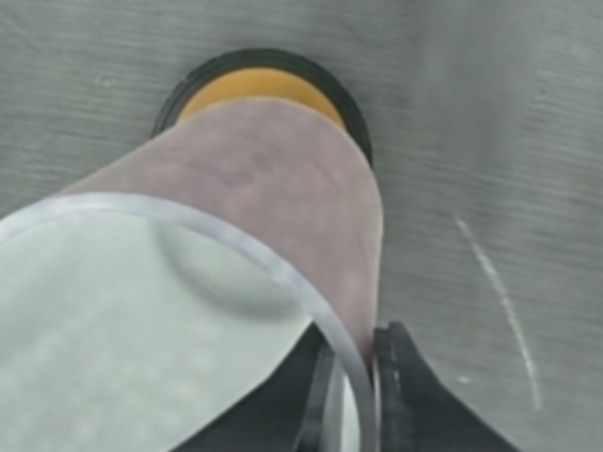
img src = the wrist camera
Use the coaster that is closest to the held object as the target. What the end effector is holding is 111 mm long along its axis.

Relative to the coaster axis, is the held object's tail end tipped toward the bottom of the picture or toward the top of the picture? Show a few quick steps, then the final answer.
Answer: Leading end at (264, 208)
50 mm back along its center line: (221, 280)
If it were straight, that would be at (218, 234)
The difference has a component of 47.1 px toward the bottom of the picture
At about 4.21 px/mm, that's 47.1 / 4.21 = 11.2 mm
Its tail end leans asin(11.2 / 50) = 13° that way, so its leading end points toward the top of the picture
=> down

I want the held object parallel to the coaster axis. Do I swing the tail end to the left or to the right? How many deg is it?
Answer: 0°

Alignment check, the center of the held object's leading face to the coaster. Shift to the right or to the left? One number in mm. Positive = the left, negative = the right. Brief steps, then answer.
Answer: Leading end at (264, 208), coaster at (257, 162)
Gap along the axis ≈ 58.4 mm
Pushed straight on, it lands at (299, 189)
Its miss has a component of 42.4 px to the right
Scale that way ≈ 2.72 px/mm
Offset = 42.4 / 2.72 = 15.6 mm
=> +15.6

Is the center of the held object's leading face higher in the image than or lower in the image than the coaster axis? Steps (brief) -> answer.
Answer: Leading end at (264, 208), coaster at (257, 162)
Gap along the axis ≈ 58.4 mm
Pushed straight on, it lands at (299, 189)
Its miss has a component of 26.8 px toward the bottom of the picture
Scale that way ≈ 2.75 px/mm
Offset = 26.8 / 2.75 = 9.7 mm
=> lower
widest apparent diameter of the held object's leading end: 228 px
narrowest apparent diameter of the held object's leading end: 210 px
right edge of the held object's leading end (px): (380, 209)
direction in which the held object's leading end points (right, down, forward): [0.11, -0.47, 0.87]
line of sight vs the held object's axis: 23°
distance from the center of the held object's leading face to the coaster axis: 18.4 mm
